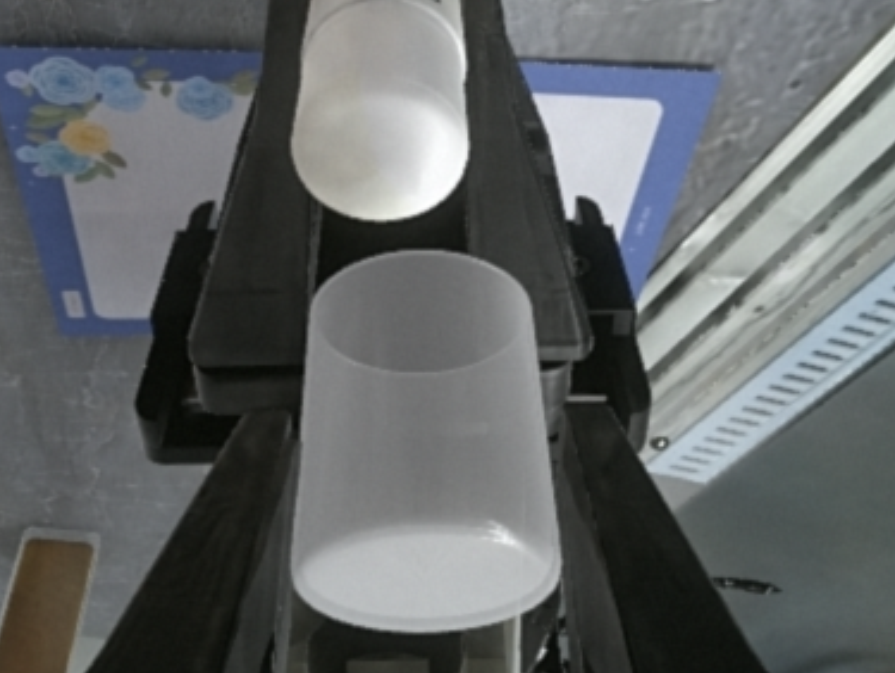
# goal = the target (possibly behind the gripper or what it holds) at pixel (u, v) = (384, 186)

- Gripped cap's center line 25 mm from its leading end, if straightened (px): [426, 552]
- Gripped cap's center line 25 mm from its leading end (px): [425, 552]
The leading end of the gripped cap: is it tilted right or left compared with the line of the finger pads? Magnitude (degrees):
Left, 1 degree
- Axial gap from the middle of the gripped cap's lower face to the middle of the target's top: 1.80 cm
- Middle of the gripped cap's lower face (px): [420, 317]
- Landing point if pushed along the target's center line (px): [417, 194]
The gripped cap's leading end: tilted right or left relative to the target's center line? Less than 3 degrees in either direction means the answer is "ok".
ok
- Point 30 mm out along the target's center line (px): [381, 410]
